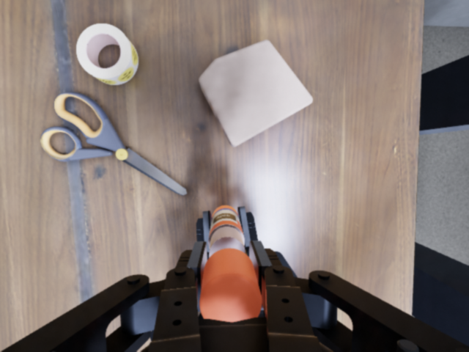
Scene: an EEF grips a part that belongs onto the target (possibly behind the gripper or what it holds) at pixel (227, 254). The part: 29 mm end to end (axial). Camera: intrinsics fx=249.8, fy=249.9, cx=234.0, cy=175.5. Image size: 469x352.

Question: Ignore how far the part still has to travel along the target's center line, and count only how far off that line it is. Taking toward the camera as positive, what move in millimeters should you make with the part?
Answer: -1.7 mm
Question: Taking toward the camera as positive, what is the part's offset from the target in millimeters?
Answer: 1.7 mm
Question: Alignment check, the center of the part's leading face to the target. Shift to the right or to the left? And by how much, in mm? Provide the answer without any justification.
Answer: 0.4 mm left
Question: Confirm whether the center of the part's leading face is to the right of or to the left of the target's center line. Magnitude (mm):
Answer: 0.4 mm right
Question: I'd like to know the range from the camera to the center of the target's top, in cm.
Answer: 17.0 cm
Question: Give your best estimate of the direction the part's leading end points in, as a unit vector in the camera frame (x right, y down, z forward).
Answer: [-0.05, -0.08, 1.00]
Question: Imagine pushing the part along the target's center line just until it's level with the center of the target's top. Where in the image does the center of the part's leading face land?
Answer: (227, 252)
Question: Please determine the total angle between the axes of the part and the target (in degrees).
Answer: 0
